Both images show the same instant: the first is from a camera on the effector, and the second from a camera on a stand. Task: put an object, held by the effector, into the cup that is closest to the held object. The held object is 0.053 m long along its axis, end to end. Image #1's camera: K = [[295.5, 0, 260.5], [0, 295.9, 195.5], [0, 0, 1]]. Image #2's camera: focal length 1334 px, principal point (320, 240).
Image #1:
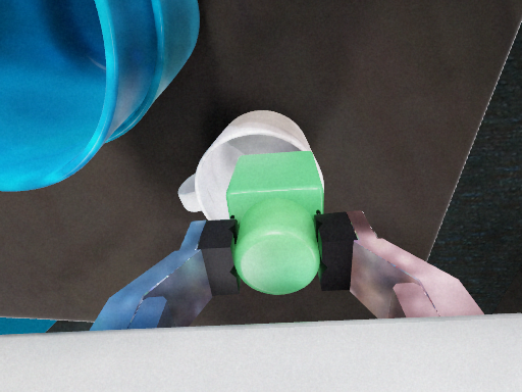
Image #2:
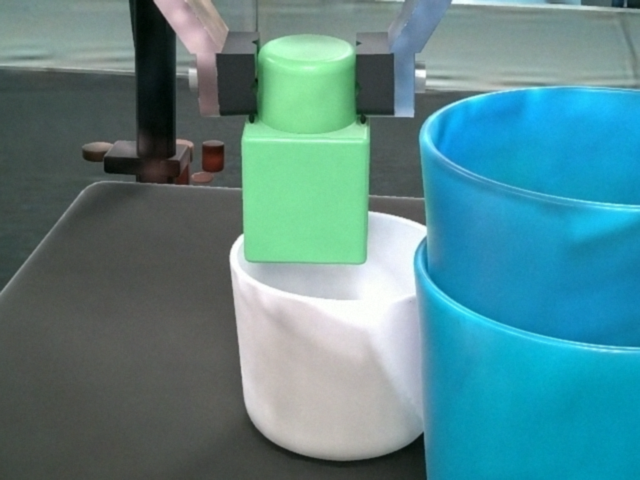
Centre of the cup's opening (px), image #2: (345, 254)
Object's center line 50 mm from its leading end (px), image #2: (308, 59)

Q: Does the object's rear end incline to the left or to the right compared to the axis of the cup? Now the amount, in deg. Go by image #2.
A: Left, 1°

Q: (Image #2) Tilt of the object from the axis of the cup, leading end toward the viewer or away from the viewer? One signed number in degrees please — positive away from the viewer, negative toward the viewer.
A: 4

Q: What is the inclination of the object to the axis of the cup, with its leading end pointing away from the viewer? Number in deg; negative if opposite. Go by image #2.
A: 4
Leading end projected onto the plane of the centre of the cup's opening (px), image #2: (307, 265)
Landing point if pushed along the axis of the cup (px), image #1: (277, 177)
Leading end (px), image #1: (277, 185)
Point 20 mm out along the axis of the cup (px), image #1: (254, 217)
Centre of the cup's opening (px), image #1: (257, 193)
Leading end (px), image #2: (307, 237)
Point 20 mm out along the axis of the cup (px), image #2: (347, 186)
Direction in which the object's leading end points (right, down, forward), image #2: [-0.01, 0.89, 0.46]

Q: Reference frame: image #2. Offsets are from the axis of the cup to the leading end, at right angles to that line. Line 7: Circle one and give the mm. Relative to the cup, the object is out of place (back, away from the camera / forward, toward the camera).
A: Forward, toward the camera, 8.0 mm

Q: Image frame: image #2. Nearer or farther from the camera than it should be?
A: nearer

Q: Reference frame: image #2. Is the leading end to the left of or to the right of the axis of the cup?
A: Left

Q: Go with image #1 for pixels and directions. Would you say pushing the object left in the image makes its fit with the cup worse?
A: No

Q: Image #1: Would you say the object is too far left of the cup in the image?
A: No
